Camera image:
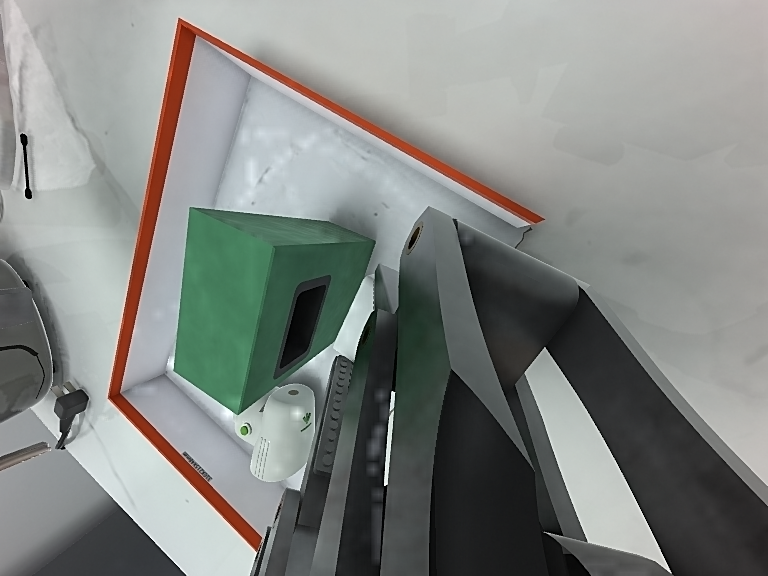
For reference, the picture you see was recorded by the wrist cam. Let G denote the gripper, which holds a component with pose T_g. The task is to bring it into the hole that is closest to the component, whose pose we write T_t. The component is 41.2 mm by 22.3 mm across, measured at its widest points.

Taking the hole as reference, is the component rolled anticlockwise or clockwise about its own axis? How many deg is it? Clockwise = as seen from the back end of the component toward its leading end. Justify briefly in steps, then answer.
Across its leading end, its midline runs from x=341, y=341 to x=373, y=272
Matched to the hole, that would run from x=342, y=340 to x=373, y=272
So it's rolled about 1° clockwise
So: 1 degree clockwise
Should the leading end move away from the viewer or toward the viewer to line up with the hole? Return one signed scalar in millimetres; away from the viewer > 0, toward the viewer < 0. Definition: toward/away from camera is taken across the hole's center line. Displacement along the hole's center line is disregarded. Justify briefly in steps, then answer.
Leading end at x=357, y=308, hole at x=303, y=325
Gap along the axis ≈ 19.8 mm
Pushed straight in, it lands at x=324, y=292
Its miss has a component of 1.3 px away from the viewer
Scale that way ≈ 0.85 px/mm
Offset = 1.3 / 0.85 = 1.5 mm
So: -1.5
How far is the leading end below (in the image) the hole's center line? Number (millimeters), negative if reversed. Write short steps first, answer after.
Leading end at x=357, y=308, hole at x=303, y=325
Gap along the axis ≈ 19.8 mm
Pushed straight in, it lands at x=324, y=292
Its miss has a component of 39.1 px toward the top of the picture
Scale that way ≈ 2.02 px/mm
Offset = 39.1 / 2.02 = 19.4 mm
So: -19.4
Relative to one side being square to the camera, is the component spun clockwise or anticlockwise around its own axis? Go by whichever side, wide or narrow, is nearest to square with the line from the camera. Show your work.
Across its leading end, its midline runs from x=341, y=341 to x=373, y=272
Square to the camera, that would run from x=334, y=344 to x=378, y=274
So it's rolled about 26° anticlockwise
So: anticlockwise
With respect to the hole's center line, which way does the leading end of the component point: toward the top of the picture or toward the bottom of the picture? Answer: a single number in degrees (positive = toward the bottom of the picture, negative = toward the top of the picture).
-6
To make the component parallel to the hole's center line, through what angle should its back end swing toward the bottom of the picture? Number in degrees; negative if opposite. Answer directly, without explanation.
-6
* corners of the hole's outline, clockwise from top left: x=298, y=293, x=327, y=283, x=307, y=350, x=278, y=371
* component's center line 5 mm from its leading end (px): x=365, y=313
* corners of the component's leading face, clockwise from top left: x=364, y=275, x=382, y=270, x=351, y=334, x=330, y=349
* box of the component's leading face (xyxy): [330, 270, 382, 349]
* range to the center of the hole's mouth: 13.2 cm
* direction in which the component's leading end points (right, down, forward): [-0.84, -0.49, 0.22]
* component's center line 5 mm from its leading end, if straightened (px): x=365, y=312
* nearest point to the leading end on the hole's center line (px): x=337, y=343
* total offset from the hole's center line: 19.5 mm
